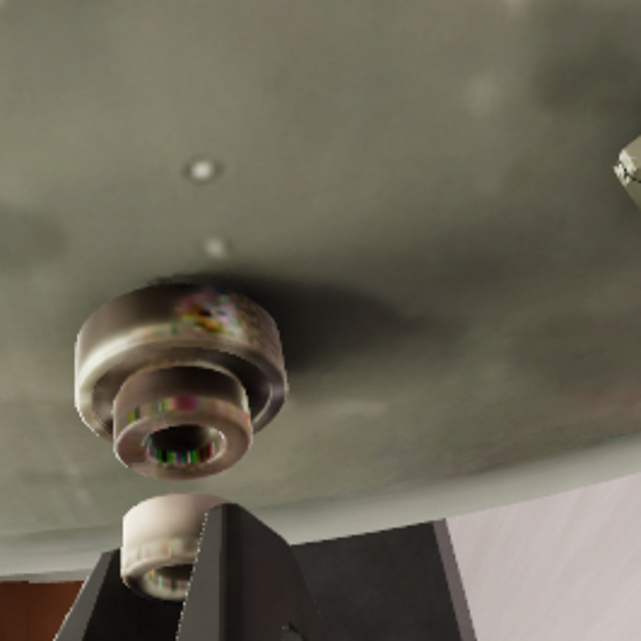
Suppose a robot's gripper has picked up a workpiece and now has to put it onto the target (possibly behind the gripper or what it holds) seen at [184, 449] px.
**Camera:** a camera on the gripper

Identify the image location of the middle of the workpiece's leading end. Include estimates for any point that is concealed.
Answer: [187, 519]
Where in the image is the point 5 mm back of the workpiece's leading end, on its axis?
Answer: [188, 554]
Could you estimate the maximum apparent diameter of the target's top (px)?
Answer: 140
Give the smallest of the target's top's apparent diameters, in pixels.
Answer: 71
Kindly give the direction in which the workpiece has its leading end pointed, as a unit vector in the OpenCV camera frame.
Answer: [-0.03, -0.65, 0.76]
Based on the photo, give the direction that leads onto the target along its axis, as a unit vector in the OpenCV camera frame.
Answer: [-0.10, -0.66, 0.75]
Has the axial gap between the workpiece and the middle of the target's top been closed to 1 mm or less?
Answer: No
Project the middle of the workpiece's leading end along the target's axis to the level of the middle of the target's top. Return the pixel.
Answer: [180, 439]
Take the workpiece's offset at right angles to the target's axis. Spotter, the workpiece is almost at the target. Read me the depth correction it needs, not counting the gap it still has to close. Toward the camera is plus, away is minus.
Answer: -2.8 mm
